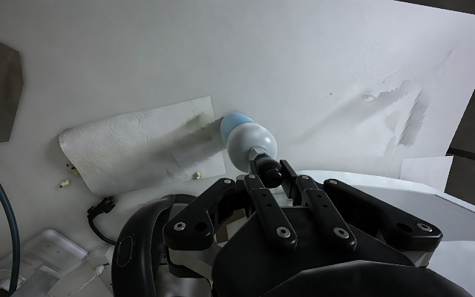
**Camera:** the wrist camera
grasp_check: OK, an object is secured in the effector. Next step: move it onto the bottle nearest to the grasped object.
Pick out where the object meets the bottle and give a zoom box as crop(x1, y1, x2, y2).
crop(220, 120, 320, 220)
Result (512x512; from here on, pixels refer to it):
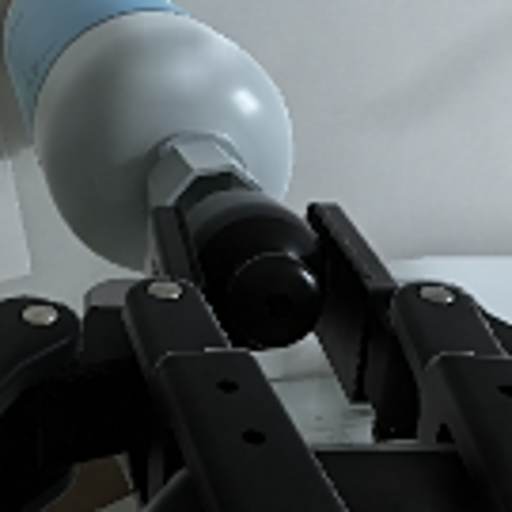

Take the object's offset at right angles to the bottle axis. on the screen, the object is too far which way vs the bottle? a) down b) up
a

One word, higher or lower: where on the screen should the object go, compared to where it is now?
higher

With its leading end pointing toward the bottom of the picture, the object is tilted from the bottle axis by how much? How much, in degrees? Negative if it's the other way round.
+13

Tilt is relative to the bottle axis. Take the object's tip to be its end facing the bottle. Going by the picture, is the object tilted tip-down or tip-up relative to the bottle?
tip-down

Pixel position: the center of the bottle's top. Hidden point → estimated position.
(215,213)

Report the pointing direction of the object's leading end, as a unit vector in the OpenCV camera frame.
[-0.02, -0.10, 1.00]

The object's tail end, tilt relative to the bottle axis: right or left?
left

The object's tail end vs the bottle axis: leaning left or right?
left

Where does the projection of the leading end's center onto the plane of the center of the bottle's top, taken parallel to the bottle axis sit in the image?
(225,240)

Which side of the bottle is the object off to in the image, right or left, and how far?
Right, 2.6 mm

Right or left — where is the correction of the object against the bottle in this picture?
Left

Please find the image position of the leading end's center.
(236,255)

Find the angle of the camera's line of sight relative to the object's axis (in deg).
17

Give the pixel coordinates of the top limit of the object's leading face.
(237,188)

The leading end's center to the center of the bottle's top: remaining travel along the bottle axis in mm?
7.3 mm
